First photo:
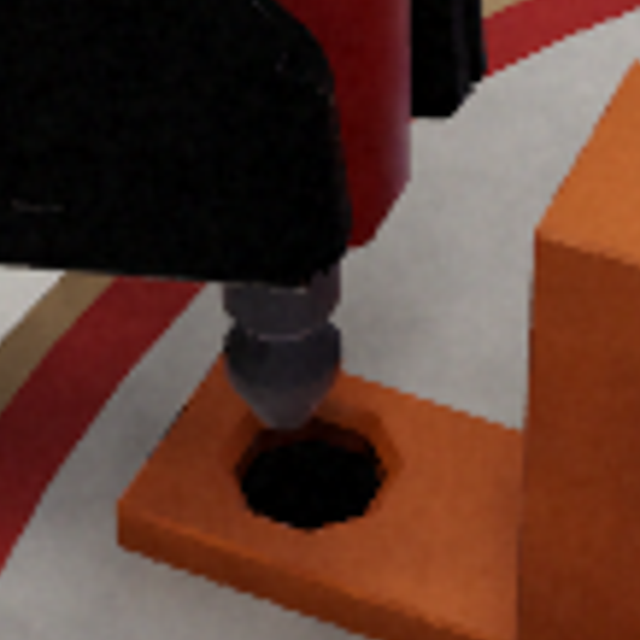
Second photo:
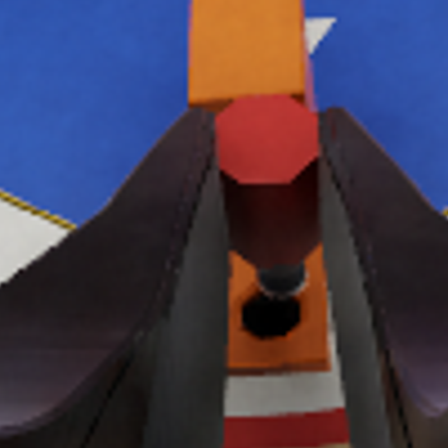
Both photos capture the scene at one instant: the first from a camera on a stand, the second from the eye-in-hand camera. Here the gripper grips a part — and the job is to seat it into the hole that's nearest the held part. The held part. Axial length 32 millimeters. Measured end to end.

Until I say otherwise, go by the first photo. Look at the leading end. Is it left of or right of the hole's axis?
left
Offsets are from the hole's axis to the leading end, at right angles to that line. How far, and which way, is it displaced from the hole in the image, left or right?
1.3 mm left
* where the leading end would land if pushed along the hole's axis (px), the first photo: (286, 486)
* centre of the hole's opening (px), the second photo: (269, 310)
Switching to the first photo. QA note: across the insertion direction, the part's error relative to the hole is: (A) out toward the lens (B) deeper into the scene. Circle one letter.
A
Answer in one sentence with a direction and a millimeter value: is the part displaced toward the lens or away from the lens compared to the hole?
It is displaced 1.8 mm toward the lens.
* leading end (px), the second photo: (283, 291)
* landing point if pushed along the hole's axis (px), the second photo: (287, 311)
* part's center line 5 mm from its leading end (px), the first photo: (282, 342)
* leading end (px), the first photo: (285, 416)
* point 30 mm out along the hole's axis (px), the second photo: (243, 167)
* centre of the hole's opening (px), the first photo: (310, 460)
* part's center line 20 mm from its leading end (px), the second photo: (271, 199)
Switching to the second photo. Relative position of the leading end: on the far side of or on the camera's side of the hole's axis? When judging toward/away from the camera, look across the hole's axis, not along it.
camera's side
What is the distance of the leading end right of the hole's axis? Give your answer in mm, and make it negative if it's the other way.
2.1
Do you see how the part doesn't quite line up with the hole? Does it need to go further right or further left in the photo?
It needs to go further left.
